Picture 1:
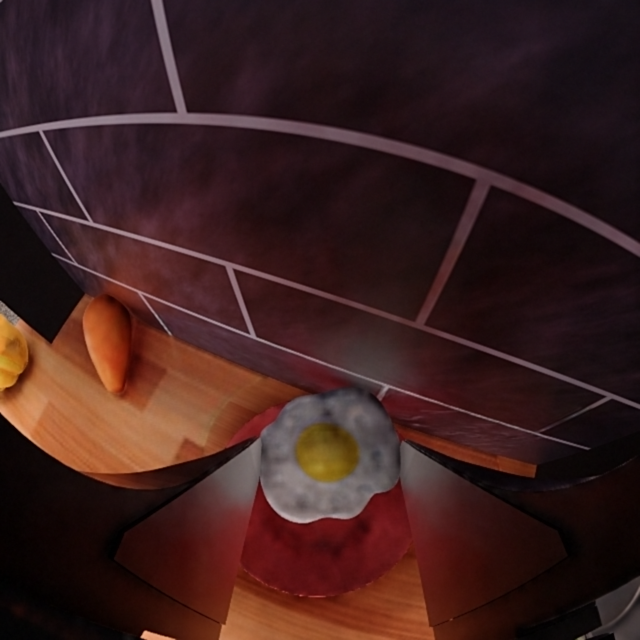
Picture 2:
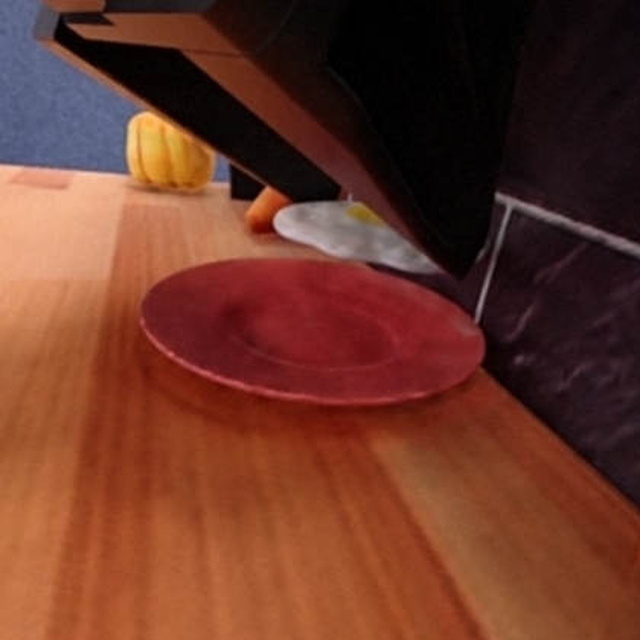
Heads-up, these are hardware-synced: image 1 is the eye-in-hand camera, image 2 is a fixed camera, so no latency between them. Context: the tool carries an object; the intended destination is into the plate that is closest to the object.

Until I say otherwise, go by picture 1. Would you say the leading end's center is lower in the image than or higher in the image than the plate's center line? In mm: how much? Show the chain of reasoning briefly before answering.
Leading end at (328, 454), plate at (320, 498)
Gap along the axis ≈ 19.4 mm
Pushed straight in, it lands at (327, 459)
Its miss has a component of 39.0 px up in the image
Scale that way ≈ 2.16 px/mm
Offset = 39.0 / 2.16 = 18.1 mm
Final answer: higher, 18.1 mm

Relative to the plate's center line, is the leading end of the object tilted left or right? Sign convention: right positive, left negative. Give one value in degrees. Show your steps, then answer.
Leading end at (328, 454)
10 mm back along its center line: (328, 451)
If it were straight, that would be at (328, 451)
The difference has a component of 0.1 px left
At about 2.72 px/mm, that's 0.1 / 2.72 = 0.0 mm
Its rear end leans asin(0.0 / 10) = 0° that way
Final answer: 0

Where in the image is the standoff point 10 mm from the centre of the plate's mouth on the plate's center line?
(320, 498)

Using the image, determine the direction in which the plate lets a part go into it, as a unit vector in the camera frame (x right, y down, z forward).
[0.00, 0.50, 0.86]

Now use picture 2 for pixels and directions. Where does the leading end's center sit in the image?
(382, 242)

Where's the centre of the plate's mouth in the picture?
(319, 311)

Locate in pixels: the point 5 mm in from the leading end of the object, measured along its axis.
(385, 224)

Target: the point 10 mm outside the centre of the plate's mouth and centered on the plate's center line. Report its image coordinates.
(323, 277)

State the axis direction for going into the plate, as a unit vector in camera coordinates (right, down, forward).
[-0.13, 0.84, 0.53]

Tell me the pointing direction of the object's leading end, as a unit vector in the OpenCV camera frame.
[-0.12, 0.83, 0.54]

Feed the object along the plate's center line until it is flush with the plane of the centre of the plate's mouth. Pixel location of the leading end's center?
(372, 306)
